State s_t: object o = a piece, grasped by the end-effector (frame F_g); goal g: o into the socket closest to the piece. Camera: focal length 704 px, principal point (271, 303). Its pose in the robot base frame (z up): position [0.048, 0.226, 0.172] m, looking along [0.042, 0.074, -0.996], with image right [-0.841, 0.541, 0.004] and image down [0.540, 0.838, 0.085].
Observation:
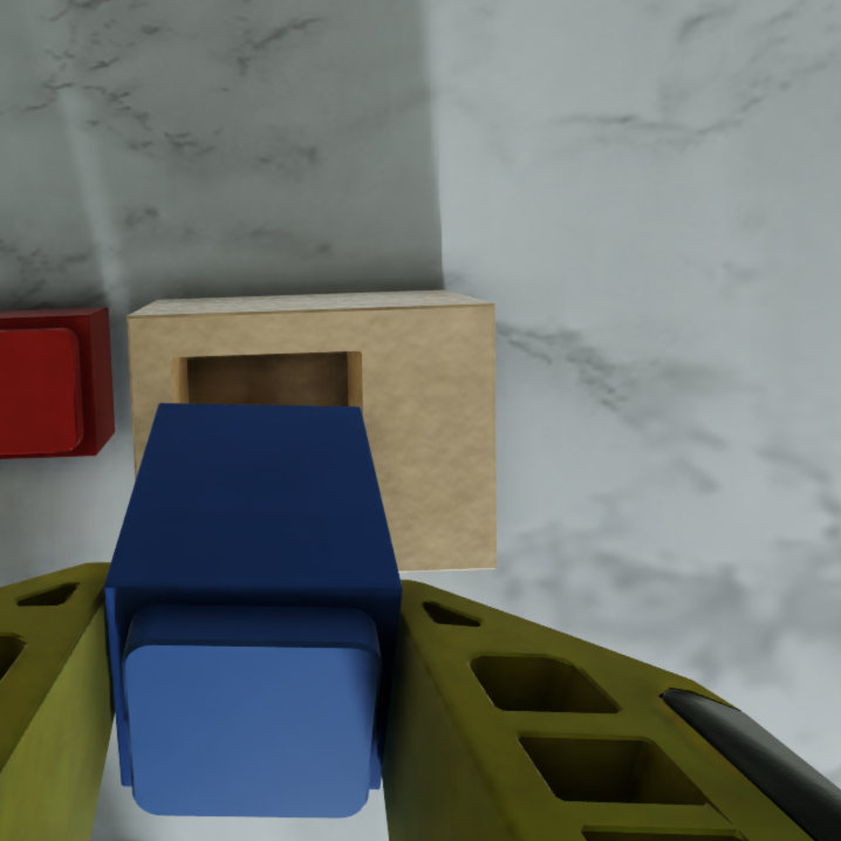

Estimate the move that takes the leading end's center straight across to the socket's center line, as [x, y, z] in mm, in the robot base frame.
[-1.8, 0.4, 0.0]

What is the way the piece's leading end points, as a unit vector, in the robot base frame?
[-0.16, -0.24, -0.96]

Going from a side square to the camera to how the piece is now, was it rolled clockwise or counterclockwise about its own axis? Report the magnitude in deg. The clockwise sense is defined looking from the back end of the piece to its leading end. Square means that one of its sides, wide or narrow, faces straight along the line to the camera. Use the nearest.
Counterclockwise, 1 degree

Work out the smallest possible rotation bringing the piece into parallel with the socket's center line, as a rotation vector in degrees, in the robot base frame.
[14, -9, 0]

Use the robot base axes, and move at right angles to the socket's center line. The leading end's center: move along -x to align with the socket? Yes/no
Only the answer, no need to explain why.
Yes

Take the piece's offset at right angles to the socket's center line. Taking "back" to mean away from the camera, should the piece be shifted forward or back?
forward

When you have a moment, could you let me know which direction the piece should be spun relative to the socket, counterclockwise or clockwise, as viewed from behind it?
Counterclockwise

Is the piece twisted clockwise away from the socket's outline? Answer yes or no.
Yes

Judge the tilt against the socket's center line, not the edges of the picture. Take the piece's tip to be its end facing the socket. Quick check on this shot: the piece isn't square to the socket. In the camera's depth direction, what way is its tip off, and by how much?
Toward the camera, 17°

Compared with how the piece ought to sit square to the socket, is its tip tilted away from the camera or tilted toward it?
Toward it

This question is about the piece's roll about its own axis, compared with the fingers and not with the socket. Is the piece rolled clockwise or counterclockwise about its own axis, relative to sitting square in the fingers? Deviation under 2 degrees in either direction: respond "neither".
neither

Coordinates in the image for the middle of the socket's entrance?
(269, 447)

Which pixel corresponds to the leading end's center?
(258, 488)

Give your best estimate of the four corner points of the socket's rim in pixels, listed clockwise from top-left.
(170, 357), (361, 350), (365, 536), (178, 542)

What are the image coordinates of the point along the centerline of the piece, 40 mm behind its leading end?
(251, 710)

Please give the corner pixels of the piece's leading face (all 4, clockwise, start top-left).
(158, 402), (361, 406), (348, 566), (165, 563)

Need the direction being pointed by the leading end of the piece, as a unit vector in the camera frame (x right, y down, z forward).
[0.00, -0.37, 0.93]

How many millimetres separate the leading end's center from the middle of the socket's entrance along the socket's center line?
20.9 mm

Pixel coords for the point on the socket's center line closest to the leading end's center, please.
(269, 485)

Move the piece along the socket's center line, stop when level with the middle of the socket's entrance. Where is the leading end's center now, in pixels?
(259, 451)

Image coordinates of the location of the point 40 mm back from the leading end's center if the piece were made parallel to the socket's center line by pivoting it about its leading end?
(252, 618)

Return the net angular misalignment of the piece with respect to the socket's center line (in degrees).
17 degrees
